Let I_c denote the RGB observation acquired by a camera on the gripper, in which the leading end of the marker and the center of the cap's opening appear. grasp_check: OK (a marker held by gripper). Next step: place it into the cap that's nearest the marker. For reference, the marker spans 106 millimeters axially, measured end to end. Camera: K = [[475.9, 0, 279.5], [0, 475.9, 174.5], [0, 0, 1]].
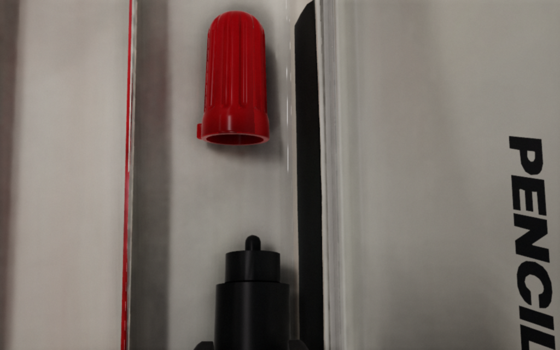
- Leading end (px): (253, 234)
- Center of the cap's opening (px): (235, 139)
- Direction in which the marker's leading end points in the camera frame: [-0.01, -0.95, 0.31]
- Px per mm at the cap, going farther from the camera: 0.7
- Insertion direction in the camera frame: [0.00, -0.99, 0.11]
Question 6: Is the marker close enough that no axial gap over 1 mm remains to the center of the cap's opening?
No
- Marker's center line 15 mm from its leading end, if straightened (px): (252, 295)
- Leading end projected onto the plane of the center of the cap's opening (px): (253, 138)
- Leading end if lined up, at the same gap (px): (234, 234)
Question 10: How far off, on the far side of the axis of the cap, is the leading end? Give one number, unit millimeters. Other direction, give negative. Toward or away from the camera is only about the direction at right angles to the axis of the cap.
-2.3
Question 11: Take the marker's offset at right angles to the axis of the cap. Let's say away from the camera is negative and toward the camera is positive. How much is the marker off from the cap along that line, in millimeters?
+2.3 mm
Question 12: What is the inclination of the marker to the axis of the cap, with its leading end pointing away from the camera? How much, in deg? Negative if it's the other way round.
11.8
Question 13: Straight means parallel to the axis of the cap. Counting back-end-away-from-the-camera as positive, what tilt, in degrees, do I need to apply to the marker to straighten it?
11.8 degrees
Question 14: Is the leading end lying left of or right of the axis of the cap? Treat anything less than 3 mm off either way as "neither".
Right
